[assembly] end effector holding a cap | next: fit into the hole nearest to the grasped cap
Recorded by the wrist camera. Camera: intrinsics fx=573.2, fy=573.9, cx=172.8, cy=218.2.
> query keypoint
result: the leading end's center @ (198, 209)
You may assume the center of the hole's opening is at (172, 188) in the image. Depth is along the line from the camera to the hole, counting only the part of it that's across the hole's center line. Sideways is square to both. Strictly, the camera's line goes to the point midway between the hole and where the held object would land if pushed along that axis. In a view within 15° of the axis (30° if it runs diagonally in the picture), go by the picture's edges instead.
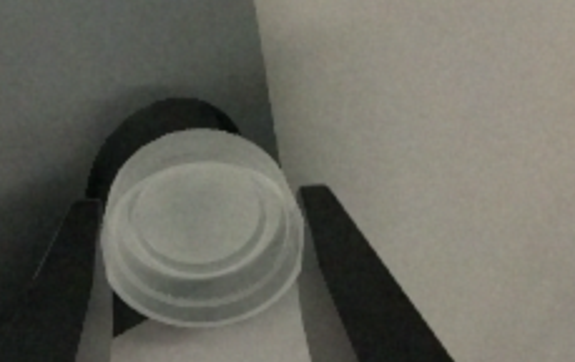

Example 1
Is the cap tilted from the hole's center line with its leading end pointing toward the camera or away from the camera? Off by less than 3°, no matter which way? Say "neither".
away
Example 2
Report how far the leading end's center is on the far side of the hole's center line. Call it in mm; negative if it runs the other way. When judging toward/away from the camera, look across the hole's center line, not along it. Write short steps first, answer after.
Leading end at (198, 209), hole at (172, 188)
Gap along the axis ≈ 10.5 mm
Pushed straight in, it lands at (169, 187)
Its miss has a component of 2.8 px toward the camera
Scale that way ≈ 4.6 px/mm
Offset = 2.8 / 4.6 = 0.6 mm
=> -0.6
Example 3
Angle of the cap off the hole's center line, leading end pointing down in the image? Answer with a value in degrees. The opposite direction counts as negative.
-24
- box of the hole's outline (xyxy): [86, 98, 247, 268]
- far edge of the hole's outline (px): (226, 228)
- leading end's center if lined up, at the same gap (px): (201, 210)
